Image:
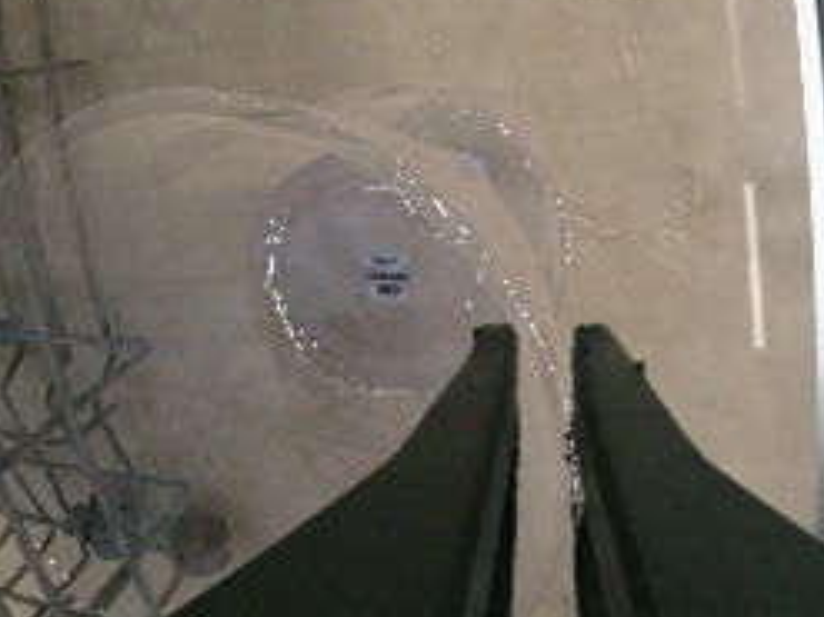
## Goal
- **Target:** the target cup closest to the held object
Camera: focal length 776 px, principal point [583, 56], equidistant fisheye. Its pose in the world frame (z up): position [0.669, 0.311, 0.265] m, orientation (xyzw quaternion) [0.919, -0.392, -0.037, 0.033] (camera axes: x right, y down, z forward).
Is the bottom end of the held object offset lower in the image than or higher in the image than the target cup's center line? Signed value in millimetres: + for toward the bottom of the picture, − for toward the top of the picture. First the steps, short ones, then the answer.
Leading end at [390, 272], target cup at [403, 251]
Gap along the axis ≈ 20.6 mm
Pushed straight in, it lands at [413, 243]
Its miss has a component of 8.5 px toward the top of the picture
Scale that way ≈ 3.83 px/mm
Offset = 8.5 / 3.83 = 2.2 mm
Final answer: -2.2
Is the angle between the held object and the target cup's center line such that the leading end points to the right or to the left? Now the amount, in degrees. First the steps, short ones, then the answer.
Leading end at [390, 272]
50 mm back along its center line: [319, 346]
If it were straight, that would be at [307, 378]
The difference has a component of 14.6 px to the right
At about 5.74 px/mm, that's 14.6 / 5.74 = 2.5 mm
Its rear end leans asin(2.5 / 50) = 3° that way, so its leading end points to the left
Final answer: 3° left
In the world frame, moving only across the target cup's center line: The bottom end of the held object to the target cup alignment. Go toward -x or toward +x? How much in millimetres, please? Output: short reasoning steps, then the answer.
Move to the right ≈ -2.6 mm, along [0.69, -0.72, 0.00]
Move toward the bottom of the picture ≈ 2.2 mm, along [-0.72, -0.69, 0.00]
x: -2.6 × 0.69 + 2.2 × -0.72 = -3.4 mm
Final answer: 3.4 mm -x
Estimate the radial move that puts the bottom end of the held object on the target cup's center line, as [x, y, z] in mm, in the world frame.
[-3.4, 0.4, 0.0]
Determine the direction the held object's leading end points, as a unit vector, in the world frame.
[-0.12, -0.05, -0.99]
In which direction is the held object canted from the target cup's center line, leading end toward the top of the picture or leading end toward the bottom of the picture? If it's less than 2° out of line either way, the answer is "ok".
down
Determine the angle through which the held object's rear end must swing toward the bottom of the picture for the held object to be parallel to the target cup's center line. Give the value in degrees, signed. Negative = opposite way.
7
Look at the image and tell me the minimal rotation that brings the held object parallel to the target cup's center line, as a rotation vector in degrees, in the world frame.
[3, -7, 0]
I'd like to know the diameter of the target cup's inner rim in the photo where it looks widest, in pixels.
313
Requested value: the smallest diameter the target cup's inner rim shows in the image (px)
279
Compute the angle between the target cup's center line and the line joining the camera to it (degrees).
25
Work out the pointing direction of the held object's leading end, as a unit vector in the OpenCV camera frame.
[-0.01, 0.03, 1.00]
